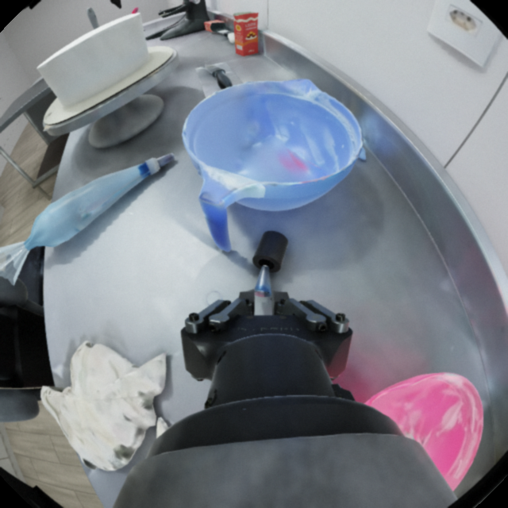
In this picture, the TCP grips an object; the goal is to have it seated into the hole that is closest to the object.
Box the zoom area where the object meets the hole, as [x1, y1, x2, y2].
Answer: [210, 210, 310, 310]
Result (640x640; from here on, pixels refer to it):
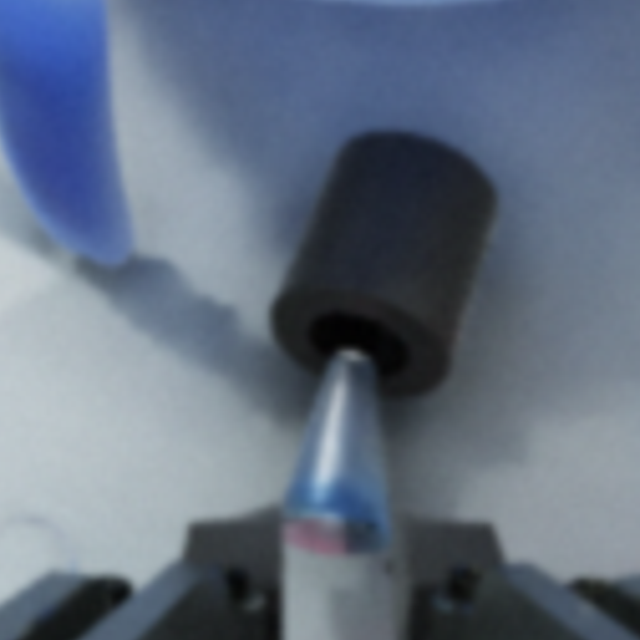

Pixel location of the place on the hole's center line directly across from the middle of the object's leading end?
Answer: (355, 354)

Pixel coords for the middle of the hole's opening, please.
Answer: (358, 345)

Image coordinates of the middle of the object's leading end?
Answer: (353, 353)

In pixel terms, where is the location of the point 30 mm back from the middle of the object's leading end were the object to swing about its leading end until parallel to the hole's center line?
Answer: (294, 516)

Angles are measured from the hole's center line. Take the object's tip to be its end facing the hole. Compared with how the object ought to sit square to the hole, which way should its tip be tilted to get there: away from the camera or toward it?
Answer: Away from the camera

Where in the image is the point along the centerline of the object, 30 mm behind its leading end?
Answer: (333, 533)

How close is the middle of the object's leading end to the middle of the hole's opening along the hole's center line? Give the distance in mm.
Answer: 1.7 mm

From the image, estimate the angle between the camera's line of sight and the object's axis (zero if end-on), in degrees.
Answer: 65 deg

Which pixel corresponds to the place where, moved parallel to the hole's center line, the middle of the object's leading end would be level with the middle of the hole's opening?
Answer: (356, 345)

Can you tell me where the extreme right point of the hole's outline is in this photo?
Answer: (409, 363)

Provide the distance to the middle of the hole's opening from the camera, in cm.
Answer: 23.6 cm
